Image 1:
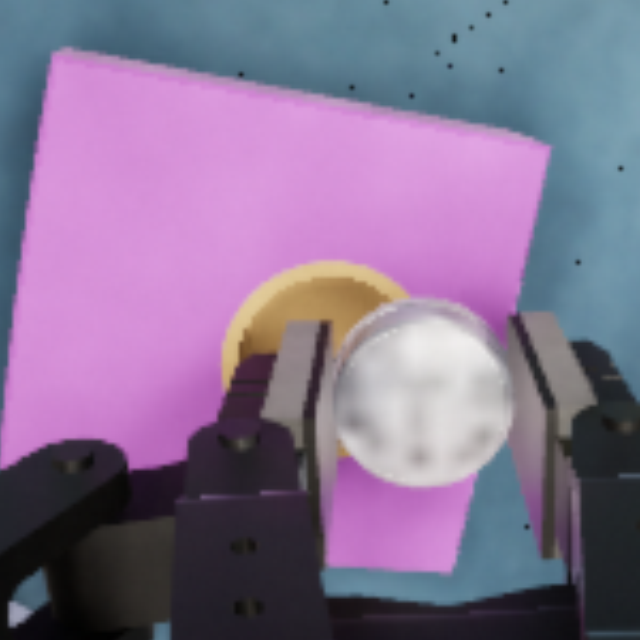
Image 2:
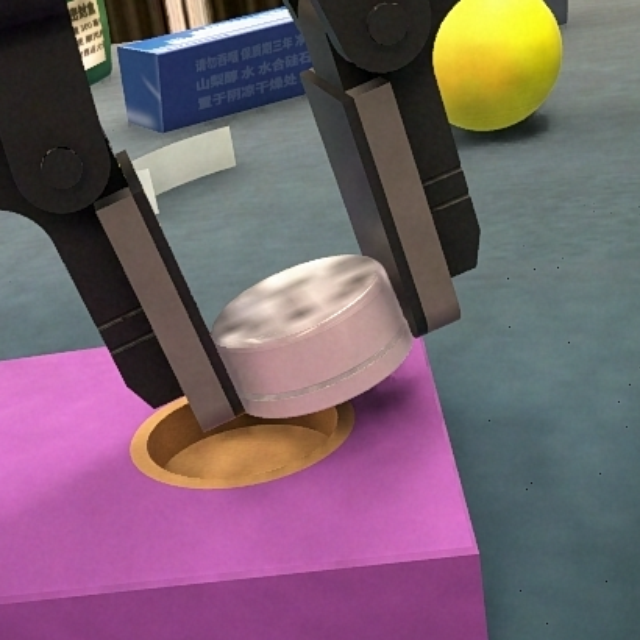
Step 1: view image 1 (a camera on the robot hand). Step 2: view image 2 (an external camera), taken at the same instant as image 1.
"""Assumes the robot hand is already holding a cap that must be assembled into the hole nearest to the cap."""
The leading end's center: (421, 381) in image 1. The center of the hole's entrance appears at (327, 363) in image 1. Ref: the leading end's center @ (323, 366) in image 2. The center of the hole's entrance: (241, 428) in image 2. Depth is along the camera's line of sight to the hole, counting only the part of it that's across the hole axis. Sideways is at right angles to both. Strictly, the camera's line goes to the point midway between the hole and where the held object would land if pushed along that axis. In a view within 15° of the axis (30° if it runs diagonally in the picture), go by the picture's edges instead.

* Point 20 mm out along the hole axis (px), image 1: (350, 410)
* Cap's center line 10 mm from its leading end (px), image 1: (423, 403)
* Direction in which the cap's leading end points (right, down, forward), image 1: [-0.02, -0.07, 1.00]
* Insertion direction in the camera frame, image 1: [-0.23, -0.11, 0.97]
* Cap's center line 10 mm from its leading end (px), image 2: (299, 308)
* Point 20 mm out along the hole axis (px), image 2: (218, 307)
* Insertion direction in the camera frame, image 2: [0.18, 0.91, 0.37]
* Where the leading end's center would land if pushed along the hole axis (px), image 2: (330, 412)
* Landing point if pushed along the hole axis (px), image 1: (409, 365)

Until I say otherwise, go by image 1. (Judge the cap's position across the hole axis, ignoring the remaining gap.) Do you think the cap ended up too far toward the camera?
No

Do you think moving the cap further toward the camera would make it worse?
No

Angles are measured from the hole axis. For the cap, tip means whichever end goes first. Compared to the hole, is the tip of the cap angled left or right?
Right.

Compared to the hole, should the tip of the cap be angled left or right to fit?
Left.

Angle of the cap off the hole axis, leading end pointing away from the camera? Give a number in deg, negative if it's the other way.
8

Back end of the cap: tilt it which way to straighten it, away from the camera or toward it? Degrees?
Away from the camera, 8°

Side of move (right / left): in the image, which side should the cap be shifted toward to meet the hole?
Left

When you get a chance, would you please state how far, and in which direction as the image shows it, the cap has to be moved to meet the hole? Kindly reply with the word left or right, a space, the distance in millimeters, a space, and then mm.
left 11.4 mm
